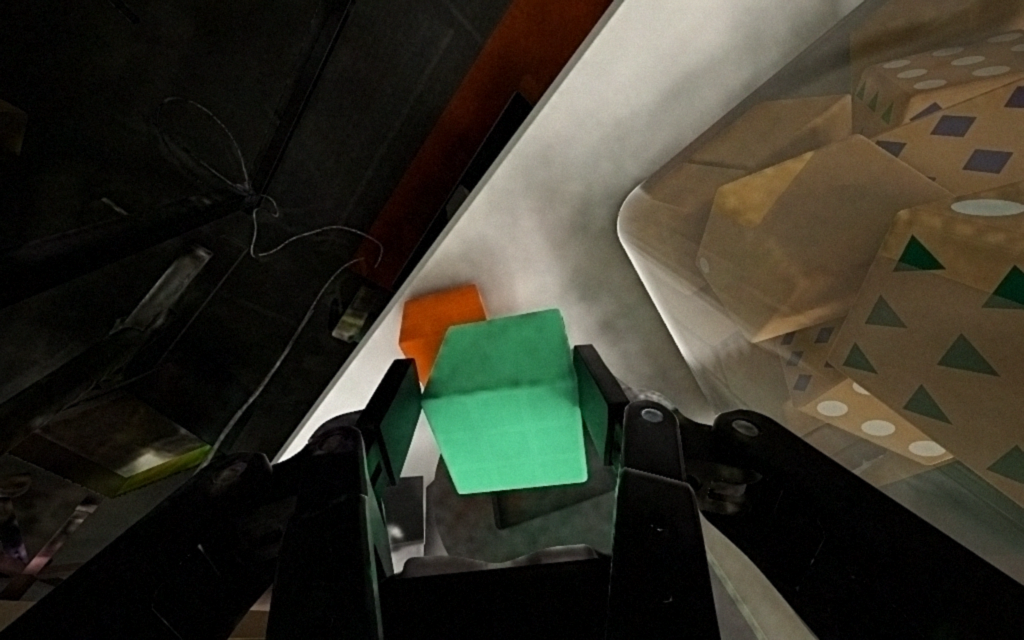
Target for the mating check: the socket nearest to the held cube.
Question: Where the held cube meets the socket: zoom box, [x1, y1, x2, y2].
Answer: [380, 260, 730, 610]
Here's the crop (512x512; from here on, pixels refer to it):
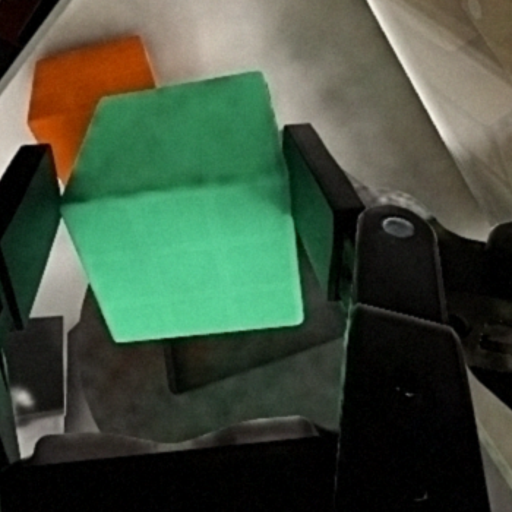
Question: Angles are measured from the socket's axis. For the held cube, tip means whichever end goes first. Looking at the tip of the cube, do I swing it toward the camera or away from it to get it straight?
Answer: Away
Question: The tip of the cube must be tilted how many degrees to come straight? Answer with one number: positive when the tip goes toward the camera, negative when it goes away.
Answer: -4°
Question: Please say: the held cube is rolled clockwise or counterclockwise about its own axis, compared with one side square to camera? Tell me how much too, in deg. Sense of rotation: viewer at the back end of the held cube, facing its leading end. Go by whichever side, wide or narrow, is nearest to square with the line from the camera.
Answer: 14 degrees clockwise
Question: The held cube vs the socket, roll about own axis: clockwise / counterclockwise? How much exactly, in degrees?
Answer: 12 degrees clockwise
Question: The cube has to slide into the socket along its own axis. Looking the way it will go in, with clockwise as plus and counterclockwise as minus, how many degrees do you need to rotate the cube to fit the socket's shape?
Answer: -12°
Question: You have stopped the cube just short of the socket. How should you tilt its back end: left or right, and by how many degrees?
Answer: Left, 5°
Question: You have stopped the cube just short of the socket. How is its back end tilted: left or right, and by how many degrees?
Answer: Right, 5°
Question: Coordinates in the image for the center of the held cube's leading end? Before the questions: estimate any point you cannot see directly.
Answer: (206, 262)
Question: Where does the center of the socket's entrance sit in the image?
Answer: (238, 283)
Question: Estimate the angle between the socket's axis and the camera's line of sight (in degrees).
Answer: 32
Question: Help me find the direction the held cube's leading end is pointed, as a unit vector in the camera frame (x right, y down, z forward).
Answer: [0.21, 0.85, 0.48]
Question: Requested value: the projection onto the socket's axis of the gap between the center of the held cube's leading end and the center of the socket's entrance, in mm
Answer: 18
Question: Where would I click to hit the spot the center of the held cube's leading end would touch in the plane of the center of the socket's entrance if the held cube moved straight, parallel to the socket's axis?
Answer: (218, 289)
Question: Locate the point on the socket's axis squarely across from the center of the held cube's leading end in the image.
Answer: (227, 256)
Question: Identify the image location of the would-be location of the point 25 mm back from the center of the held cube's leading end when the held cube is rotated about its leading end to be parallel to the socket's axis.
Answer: (187, 218)
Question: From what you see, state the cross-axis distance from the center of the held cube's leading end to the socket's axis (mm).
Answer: 8
